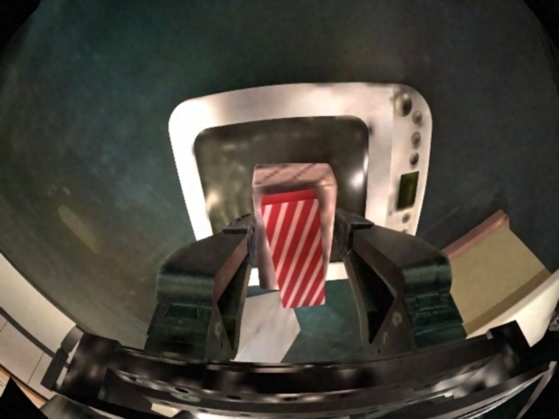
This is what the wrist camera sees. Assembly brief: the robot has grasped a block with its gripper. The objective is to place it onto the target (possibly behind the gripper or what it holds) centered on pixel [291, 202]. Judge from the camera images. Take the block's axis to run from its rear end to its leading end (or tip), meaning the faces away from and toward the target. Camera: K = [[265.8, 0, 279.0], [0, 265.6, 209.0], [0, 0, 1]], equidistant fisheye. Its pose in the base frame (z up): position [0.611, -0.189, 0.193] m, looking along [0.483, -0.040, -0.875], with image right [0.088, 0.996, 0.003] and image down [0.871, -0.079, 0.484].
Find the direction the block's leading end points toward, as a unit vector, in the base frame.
[-0.10, 0.00, -1.00]
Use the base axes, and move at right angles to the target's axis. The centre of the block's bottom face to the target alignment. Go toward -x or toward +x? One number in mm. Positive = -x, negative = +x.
-7.3
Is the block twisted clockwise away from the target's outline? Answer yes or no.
Yes
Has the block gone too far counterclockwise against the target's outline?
No
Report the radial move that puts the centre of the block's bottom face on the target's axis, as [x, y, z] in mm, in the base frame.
[7.3, 0.5, 0.0]
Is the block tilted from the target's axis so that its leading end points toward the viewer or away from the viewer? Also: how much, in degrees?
6° toward
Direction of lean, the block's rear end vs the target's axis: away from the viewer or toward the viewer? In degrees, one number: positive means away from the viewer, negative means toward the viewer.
6
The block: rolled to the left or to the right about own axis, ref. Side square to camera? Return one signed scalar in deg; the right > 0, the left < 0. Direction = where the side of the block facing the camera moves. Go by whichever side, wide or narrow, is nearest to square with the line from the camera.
5
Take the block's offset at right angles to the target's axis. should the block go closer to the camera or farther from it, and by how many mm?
farther from the camera, 7.3 mm
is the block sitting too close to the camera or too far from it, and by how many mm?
too close to the camera, 7.3 mm
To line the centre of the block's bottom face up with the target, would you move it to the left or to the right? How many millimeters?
0.4 mm right
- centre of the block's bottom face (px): [292, 221]
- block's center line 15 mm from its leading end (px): [293, 239]
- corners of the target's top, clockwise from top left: [162, 102], [400, 82], [381, 274], [211, 287]
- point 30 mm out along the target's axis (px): [293, 225]
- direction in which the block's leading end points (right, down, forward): [-0.01, -0.57, 0.82]
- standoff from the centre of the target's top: 36.6 mm
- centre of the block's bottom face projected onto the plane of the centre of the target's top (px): [289, 192]
